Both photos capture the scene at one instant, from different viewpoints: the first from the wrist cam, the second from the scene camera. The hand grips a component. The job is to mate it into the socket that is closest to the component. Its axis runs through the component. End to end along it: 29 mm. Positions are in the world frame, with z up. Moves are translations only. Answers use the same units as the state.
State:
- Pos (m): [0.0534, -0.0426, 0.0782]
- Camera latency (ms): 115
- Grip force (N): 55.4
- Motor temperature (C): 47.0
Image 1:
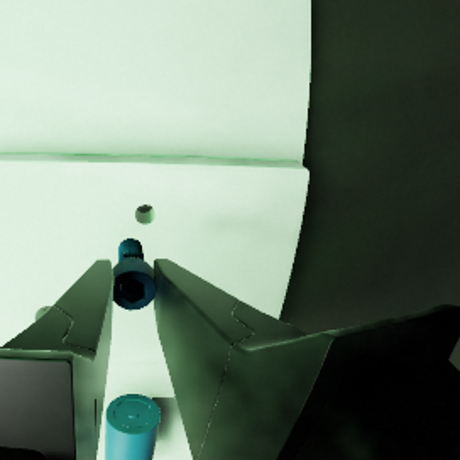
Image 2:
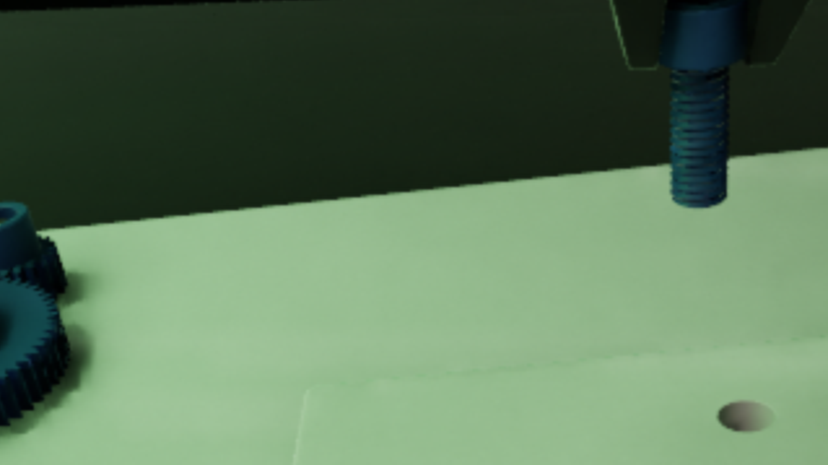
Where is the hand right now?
[0.0534, -0.0426, 0.0782]
